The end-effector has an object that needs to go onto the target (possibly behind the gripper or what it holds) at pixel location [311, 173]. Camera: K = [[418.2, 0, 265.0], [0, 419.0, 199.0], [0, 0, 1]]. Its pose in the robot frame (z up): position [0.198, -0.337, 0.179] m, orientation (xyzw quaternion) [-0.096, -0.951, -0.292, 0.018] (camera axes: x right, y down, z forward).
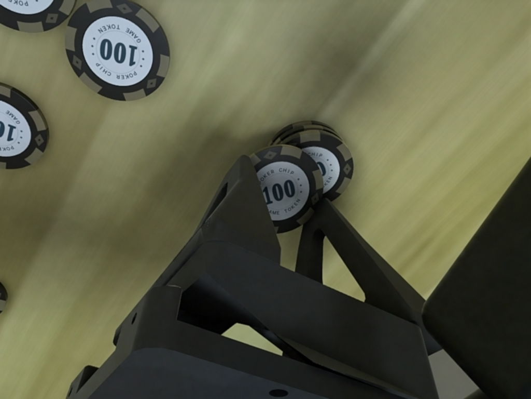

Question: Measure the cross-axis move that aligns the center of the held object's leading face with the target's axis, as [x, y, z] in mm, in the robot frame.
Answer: [-16.7, 2.5, 0.0]
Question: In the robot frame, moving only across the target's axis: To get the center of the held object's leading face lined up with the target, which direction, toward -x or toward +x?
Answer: -x
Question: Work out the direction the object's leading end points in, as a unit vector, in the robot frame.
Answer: [0.16, 0.17, -0.97]
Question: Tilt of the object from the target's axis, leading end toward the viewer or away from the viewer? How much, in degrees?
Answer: Away, 9°
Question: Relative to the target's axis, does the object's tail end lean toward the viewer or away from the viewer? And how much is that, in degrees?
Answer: Toward, 9°
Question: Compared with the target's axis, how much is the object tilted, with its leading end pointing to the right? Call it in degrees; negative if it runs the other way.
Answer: -10
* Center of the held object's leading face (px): (277, 189)
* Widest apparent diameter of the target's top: 88 px
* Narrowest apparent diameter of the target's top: 73 px
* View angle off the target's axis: 32°
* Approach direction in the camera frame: [-0.09, -0.55, 0.83]
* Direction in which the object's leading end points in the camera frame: [-0.22, -0.36, 0.91]
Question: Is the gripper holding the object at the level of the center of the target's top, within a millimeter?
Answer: No
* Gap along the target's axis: 11.6 mm
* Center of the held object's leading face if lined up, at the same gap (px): (315, 186)
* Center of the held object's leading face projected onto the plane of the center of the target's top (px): (274, 175)
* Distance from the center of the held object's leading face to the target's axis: 16.9 mm
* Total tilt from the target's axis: 14°
